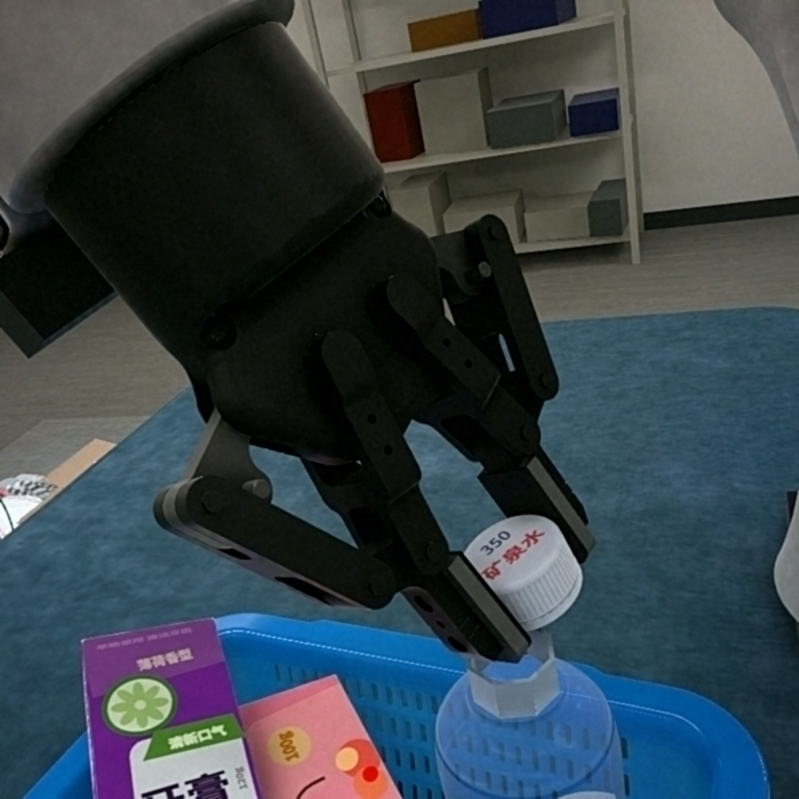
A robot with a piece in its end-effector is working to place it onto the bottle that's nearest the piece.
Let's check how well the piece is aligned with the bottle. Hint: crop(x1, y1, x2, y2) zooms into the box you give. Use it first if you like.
crop(420, 470, 650, 700)
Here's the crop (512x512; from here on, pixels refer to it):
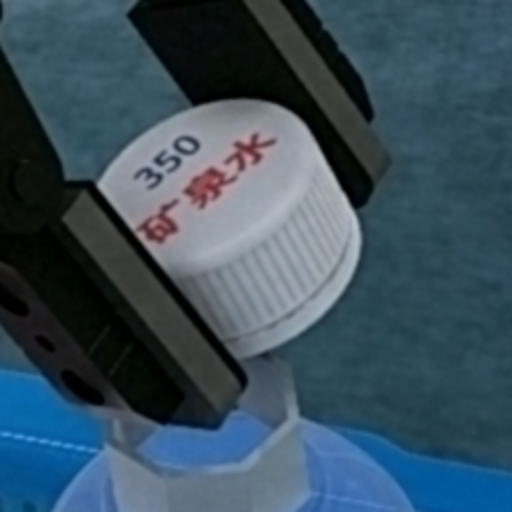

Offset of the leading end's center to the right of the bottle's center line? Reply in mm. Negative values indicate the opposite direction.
9

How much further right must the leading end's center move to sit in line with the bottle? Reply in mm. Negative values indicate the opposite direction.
-9

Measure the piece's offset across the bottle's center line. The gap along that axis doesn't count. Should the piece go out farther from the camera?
No

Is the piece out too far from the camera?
Yes

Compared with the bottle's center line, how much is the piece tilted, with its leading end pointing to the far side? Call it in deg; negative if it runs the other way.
1

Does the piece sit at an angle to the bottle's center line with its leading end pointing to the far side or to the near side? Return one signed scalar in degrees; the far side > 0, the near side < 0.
1

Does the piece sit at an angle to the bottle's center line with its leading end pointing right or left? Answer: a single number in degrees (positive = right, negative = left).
16

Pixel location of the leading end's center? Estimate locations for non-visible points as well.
(245, 268)

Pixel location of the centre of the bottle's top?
(198, 401)

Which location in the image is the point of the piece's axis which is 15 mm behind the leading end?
(201, 188)

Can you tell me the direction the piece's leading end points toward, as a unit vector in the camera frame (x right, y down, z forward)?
[0.46, 0.80, 0.40]

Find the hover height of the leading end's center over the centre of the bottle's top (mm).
11 mm

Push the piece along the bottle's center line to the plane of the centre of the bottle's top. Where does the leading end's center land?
(255, 333)
